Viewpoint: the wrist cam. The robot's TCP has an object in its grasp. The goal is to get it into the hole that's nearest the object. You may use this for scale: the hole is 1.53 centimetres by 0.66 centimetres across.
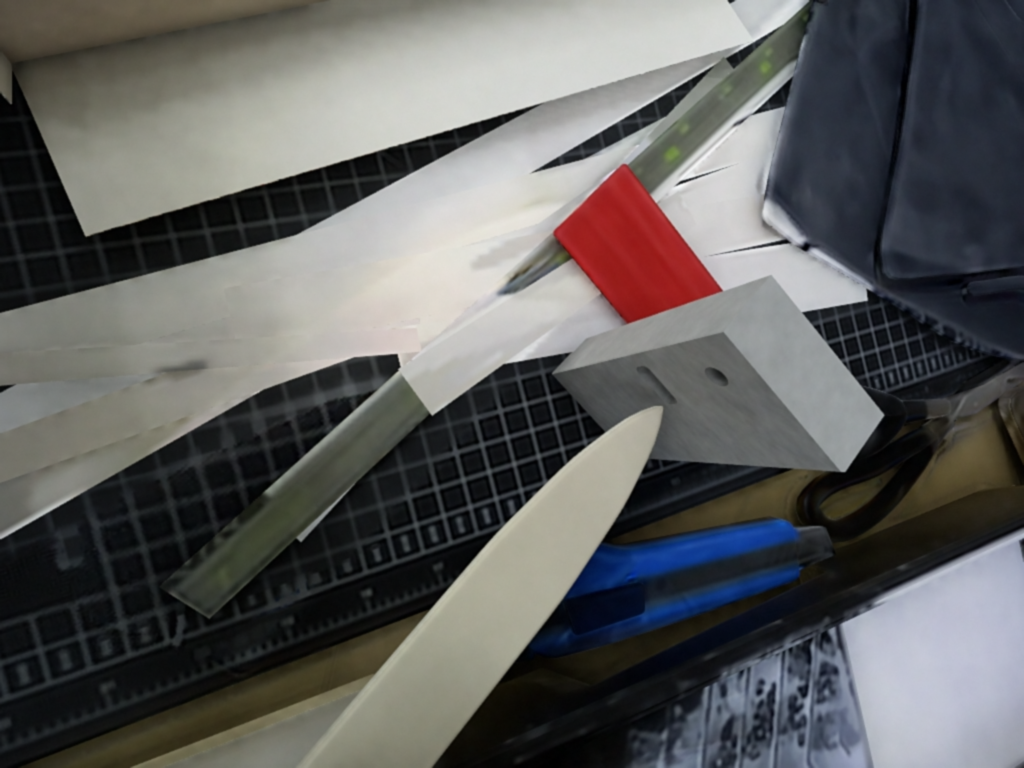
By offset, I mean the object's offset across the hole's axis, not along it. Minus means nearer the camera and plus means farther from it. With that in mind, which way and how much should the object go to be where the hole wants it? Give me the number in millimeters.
-3.5 mm

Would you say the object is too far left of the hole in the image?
No
